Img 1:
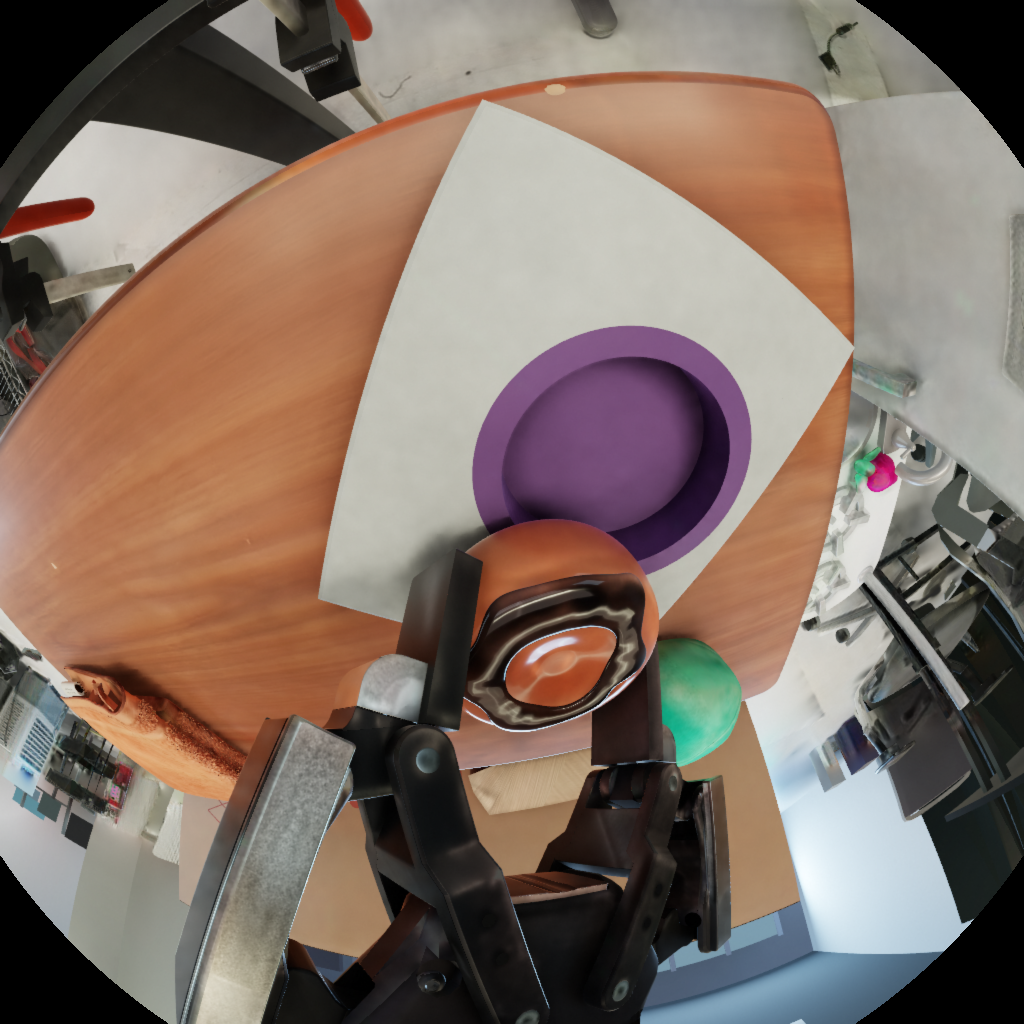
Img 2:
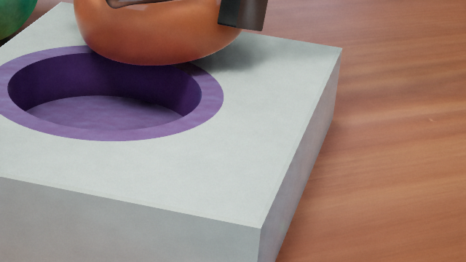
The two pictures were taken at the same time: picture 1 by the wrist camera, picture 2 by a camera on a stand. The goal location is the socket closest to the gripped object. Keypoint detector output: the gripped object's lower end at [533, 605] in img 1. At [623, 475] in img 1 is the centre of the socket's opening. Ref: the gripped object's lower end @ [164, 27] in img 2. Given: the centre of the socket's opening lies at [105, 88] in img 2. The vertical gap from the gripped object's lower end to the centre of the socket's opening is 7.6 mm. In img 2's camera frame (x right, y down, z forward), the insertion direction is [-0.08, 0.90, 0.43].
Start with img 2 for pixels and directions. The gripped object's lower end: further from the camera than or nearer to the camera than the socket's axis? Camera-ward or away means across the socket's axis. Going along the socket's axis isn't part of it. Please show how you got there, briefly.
Img 2: leading end at [164, 27], socket at [105, 88]
Img 1: leading end at [533, 605], socket at [623, 475]
Let g be the gap along the axis, d the offset away from img 2's camera, and s the offset to the right in img 2
s ≈ 18.7 mm
In img 2 it looks 22.5 mm out along the axis: 0.92 g + 0.4 d - 0.01 s = 22.5
In img 1 it looks -39.5 mm across the axis (right is positive): -0.63 d - 0.77 s = -39.5
Solving: g = 7.3 mm, d = 39.8 mm
=> Further

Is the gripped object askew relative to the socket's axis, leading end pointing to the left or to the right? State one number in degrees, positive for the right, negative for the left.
9

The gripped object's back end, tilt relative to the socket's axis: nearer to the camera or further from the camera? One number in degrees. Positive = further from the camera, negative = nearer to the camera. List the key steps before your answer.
If it were straight, the gripped object would be seen about 70° from end-on
It's seen about 63° from end-on
Its back end leans 70 - 63 = 7° nearer to the camera, so its leading end points further from the camera
=> -7

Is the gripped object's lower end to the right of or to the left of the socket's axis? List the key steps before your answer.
Leading end at [164, 27], socket at [105, 88]
Gap along the axis ≈ 7.6 mm
Pushed straight in, it lands at [163, 46]
Its miss has a component of 55.5 px to the right
Scale that way ≈ 2.96 px/mm
Offset = 55.5 / 2.96 = 18.8 mm
=> Right
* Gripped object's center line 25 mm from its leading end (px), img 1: [561, 670]
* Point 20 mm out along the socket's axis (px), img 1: [649, 522]
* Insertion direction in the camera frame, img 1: [-0.07, -0.57, 0.82]
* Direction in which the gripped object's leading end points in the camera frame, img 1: [-0.23, -0.46, 0.86]
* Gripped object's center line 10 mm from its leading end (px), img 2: [161, 1]
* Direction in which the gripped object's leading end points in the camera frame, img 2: [0.06, 0.83, 0.55]
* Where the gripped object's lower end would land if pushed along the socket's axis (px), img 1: [530, 587]
